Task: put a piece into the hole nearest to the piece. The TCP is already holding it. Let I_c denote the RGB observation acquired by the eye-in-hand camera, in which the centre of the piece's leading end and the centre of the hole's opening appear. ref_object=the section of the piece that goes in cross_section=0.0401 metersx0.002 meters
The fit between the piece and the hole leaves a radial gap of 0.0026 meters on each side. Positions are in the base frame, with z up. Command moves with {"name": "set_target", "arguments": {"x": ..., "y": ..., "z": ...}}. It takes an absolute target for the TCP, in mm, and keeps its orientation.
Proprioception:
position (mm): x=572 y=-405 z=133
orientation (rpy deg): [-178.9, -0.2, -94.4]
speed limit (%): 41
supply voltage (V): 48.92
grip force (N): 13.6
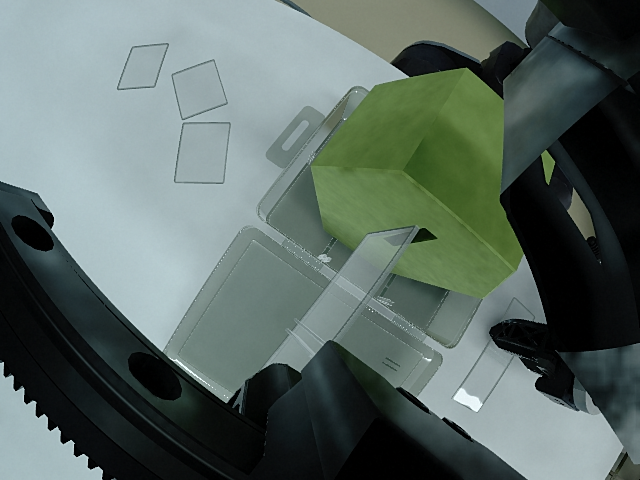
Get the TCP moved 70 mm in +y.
{"name": "set_target", "arguments": {"x": 572, "y": -335, "z": 133}}
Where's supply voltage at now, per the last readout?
48.92 V
